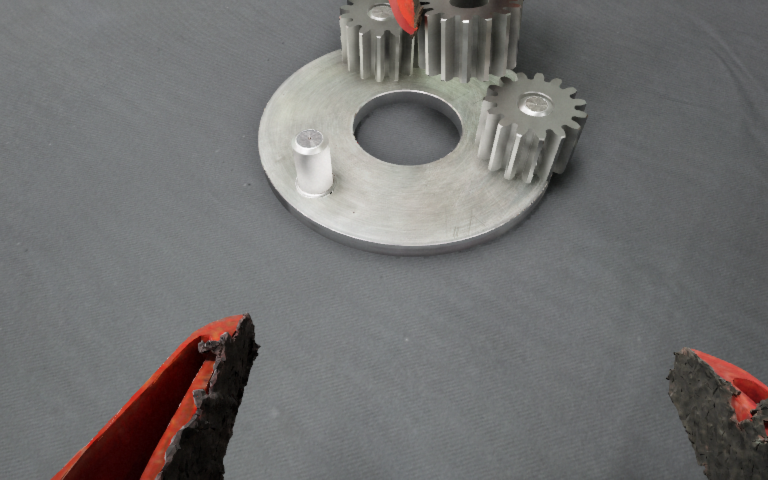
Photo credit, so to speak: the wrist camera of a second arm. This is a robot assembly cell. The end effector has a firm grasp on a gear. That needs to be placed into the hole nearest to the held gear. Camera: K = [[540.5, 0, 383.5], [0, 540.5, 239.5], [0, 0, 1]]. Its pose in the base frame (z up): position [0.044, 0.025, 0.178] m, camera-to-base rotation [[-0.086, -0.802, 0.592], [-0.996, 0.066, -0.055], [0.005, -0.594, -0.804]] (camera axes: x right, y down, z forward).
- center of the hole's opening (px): (407, 125)
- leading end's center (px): (467, 61)
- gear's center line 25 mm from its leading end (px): (469, 1)
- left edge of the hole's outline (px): (352, 120)
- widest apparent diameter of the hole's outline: 109 px
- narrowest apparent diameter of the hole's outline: 74 px
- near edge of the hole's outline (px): (401, 164)
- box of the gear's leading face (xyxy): [418, 41, 517, 83]
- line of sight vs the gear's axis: 66 degrees
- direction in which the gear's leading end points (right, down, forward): [0.07, 0.74, 0.67]
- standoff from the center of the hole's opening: 2.72 cm
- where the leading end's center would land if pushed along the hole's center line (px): (459, 110)
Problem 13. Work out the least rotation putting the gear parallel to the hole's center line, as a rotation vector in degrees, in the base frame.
[4, -12, 0]
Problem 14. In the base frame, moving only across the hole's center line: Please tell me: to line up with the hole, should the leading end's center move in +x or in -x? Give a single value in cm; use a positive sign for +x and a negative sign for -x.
-0.84
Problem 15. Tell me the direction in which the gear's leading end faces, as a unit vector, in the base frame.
[-0.20, -0.06, -0.98]
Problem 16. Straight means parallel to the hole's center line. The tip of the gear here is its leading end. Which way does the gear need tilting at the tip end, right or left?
Left
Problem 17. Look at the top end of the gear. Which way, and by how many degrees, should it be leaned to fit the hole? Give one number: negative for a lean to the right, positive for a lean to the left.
-6°
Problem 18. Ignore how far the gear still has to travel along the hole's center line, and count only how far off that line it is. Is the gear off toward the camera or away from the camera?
away from the camera
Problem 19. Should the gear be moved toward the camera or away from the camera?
toward the camera
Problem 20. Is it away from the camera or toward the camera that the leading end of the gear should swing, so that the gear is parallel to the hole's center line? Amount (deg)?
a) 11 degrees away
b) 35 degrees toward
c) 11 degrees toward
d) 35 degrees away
a
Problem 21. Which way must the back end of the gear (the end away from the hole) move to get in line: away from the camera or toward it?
Toward it
